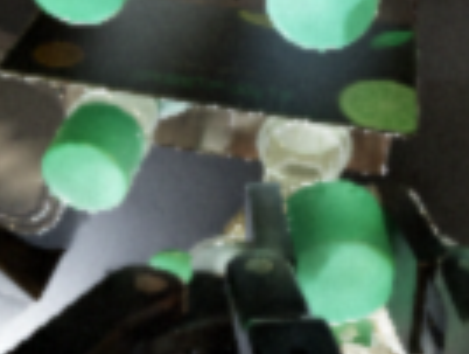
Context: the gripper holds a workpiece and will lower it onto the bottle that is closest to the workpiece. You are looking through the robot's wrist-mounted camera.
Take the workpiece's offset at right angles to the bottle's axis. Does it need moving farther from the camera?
Yes.

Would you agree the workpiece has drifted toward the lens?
Yes

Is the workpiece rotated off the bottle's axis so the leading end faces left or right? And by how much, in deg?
left, 10 degrees

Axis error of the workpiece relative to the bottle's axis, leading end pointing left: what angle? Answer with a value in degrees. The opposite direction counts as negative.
10

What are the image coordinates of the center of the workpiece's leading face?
(328,223)

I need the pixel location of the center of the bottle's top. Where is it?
(298,189)

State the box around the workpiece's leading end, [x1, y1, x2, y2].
[275, 179, 382, 263]

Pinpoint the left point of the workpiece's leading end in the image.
(275,221)

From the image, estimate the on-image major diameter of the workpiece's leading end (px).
107 px

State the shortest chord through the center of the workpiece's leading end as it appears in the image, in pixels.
83 px

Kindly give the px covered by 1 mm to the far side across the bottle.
3.0

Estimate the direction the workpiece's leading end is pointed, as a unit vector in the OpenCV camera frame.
[0.00, -0.52, 0.85]

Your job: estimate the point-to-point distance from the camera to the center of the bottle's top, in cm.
19.4 cm

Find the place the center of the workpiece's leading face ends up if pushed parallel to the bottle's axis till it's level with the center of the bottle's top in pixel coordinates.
(333,164)

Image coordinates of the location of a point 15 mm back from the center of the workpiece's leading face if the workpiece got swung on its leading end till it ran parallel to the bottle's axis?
(324,269)

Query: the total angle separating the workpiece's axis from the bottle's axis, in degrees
10 degrees
